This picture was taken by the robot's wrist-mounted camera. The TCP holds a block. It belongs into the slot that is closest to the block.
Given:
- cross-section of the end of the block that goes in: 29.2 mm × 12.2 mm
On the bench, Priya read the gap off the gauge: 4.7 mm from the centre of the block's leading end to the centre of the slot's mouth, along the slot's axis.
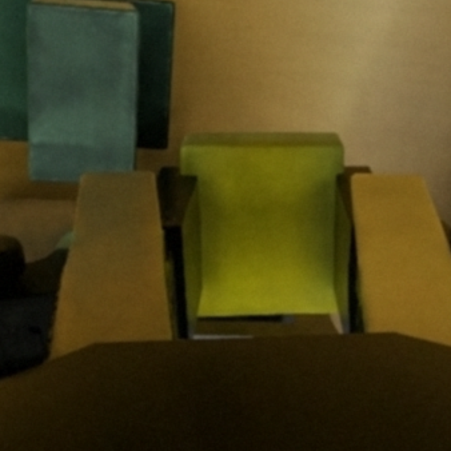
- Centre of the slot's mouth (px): (212, 306)
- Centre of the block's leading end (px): (263, 306)
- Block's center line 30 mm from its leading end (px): (261, 152)
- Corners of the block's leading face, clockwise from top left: (192, 296), (334, 294), (339, 316), (188, 319)
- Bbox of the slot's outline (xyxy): [130, 290, 297, 322]
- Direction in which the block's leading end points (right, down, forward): [0.00, 0.93, 0.36]
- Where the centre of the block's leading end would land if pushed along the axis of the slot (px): (261, 329)
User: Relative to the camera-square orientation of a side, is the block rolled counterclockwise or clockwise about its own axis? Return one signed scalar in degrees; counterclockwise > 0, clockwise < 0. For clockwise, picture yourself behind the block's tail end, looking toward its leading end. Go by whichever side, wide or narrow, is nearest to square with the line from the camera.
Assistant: 0
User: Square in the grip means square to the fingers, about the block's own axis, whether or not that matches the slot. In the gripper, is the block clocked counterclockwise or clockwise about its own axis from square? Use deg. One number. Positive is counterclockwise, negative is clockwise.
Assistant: 0
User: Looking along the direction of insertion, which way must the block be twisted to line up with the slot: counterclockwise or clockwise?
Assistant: counterclockwise
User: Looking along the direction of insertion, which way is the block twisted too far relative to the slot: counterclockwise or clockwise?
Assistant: clockwise
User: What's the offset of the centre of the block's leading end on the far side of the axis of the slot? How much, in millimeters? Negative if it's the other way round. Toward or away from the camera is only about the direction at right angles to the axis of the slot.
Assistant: -10
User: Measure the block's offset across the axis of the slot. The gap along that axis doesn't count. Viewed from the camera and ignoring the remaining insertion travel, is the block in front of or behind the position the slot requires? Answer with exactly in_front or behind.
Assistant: in_front
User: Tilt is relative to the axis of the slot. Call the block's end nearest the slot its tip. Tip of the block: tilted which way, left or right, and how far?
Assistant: 5° to the right
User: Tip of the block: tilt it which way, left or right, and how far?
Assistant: 5° to the left
